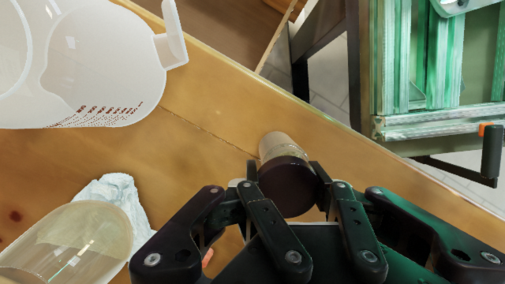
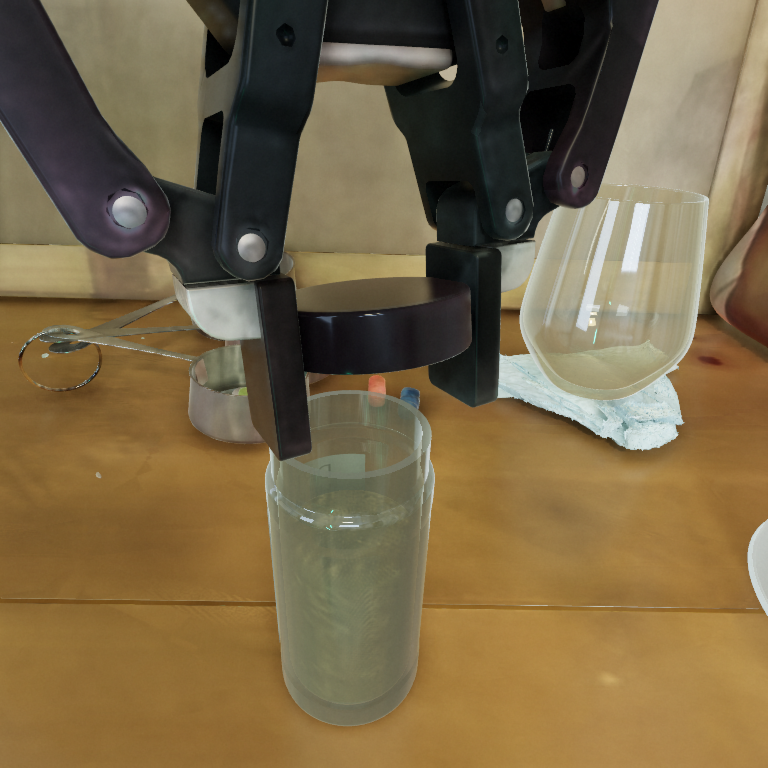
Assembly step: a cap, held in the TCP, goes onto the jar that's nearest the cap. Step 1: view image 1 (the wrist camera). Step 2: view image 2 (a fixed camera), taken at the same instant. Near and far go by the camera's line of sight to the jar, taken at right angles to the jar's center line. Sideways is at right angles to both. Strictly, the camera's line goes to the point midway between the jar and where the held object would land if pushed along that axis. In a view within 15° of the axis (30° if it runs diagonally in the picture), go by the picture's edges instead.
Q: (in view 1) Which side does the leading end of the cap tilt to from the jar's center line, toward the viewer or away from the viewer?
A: Toward

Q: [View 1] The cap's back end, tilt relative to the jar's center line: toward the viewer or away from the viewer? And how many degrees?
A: Away, 10°

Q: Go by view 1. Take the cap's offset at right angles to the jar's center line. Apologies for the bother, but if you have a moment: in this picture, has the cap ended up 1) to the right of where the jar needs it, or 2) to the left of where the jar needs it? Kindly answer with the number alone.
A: 2

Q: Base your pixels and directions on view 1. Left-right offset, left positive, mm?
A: 6.4 mm
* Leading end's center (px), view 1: [284, 182]
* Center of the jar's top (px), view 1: [288, 172]
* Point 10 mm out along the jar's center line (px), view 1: [291, 176]
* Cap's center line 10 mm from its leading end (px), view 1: [287, 191]
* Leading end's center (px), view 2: [373, 344]
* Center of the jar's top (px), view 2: [350, 428]
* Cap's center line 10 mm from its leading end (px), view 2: [370, 301]
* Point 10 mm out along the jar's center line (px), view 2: [350, 391]
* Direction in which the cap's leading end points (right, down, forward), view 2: [0.07, 0.94, 0.33]
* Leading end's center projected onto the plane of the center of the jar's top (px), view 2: [372, 419]
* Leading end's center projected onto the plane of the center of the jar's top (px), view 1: [280, 173]

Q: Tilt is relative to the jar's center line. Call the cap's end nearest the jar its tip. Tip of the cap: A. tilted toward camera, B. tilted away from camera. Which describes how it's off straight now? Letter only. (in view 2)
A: A

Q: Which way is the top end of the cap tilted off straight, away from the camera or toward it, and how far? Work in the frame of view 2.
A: Away from the camera, 9 degrees

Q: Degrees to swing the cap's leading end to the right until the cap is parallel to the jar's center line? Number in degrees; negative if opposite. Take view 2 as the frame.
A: -6

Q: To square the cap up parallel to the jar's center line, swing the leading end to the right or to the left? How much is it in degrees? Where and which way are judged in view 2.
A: Left, 6°
